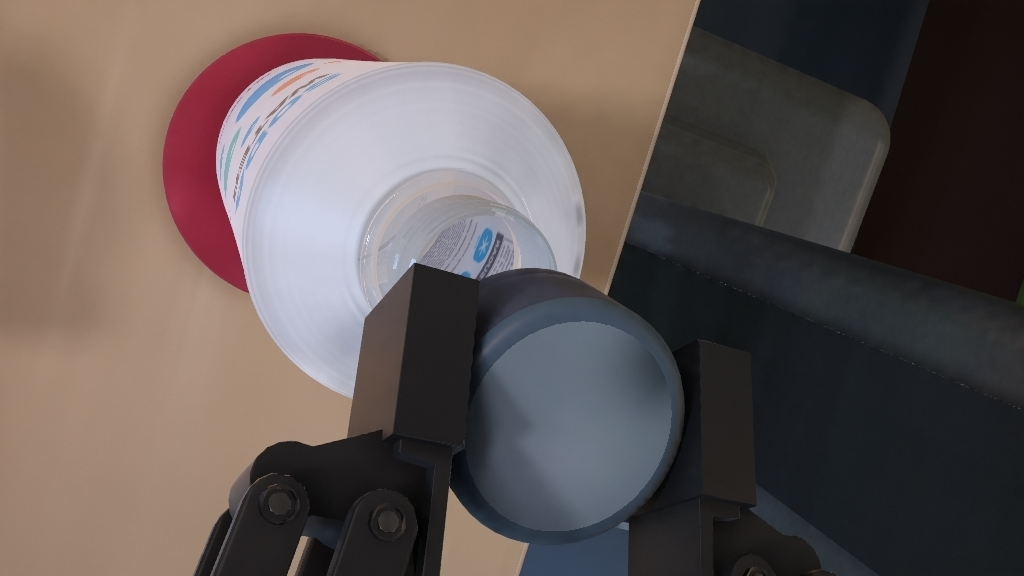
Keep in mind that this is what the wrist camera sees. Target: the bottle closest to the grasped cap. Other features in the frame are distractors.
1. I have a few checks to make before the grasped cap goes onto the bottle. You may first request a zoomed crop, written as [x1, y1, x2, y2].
[190, 146, 620, 576]
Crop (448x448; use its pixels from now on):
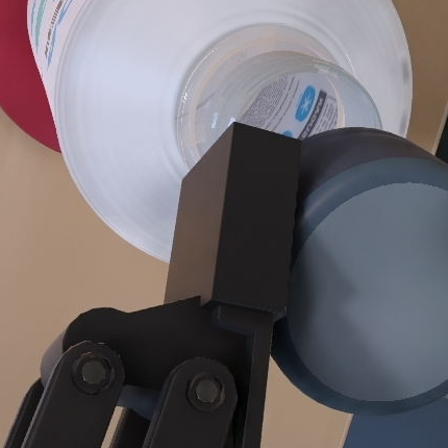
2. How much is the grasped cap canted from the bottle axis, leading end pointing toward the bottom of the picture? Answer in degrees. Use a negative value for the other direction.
1
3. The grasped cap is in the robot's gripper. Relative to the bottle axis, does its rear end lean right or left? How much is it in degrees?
Left, 1°
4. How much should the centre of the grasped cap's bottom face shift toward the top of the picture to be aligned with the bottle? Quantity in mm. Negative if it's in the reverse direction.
7.0
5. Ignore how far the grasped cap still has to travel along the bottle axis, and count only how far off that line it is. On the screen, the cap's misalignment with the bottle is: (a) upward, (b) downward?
(b) downward
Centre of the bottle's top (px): [306, 146]
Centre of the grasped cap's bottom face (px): [346, 245]
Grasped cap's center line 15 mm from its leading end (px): [389, 286]
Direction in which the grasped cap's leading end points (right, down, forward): [-0.30, -0.21, 0.93]
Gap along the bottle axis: 24.9 mm
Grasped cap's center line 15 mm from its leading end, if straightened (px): [390, 287]
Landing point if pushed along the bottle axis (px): [292, 193]
